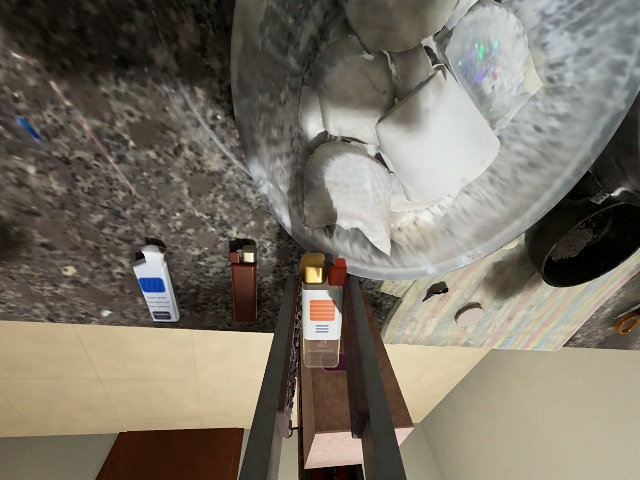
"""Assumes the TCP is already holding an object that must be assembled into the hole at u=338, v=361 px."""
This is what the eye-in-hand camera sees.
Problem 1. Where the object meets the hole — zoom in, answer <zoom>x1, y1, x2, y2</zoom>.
<zoom>220, 270, 420, 470</zoom>
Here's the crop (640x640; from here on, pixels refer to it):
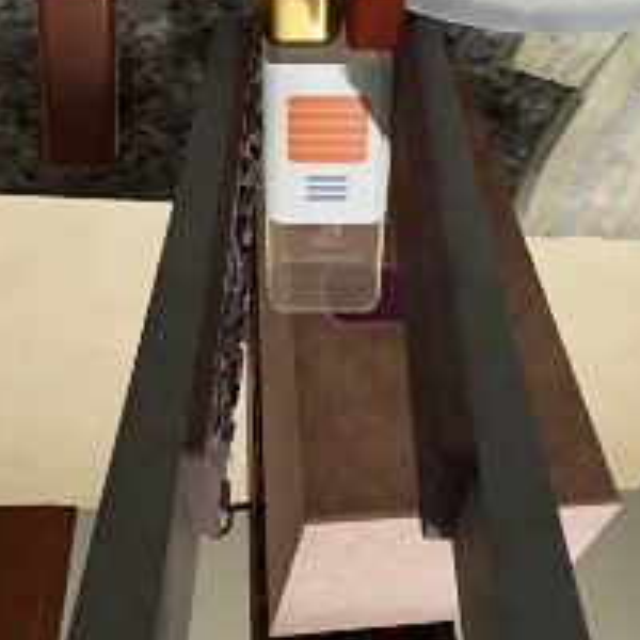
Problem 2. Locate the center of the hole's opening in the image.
(378, 293)
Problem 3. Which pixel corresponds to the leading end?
(323, 292)
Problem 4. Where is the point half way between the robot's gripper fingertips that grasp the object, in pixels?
(327, 69)
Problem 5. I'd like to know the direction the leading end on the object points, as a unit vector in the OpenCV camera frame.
[-0.01, 0.88, 0.47]
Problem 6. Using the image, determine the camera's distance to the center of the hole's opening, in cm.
17.4 cm
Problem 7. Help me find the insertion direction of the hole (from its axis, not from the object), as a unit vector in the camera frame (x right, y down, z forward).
[-0.14, 0.85, 0.51]
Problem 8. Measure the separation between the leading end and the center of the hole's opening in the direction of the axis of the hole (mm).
15
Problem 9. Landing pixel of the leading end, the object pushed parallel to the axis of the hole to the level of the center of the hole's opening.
(311, 338)
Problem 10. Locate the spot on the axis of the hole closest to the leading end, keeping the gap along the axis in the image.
(393, 248)
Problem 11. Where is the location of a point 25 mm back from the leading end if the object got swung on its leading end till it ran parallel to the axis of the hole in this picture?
(345, 206)
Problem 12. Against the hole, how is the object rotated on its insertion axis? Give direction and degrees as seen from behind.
Clockwise 6°
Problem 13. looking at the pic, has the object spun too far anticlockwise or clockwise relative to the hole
clockwise
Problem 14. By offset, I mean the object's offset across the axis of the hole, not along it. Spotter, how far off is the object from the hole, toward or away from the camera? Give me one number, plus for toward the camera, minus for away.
+14 mm
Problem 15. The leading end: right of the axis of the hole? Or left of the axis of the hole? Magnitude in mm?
10 mm left
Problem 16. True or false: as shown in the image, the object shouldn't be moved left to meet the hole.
True
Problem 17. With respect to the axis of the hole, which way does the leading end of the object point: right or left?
right
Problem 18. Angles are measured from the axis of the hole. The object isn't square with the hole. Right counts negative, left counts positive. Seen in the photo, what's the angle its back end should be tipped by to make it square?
-8°
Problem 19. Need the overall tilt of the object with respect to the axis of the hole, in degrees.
8
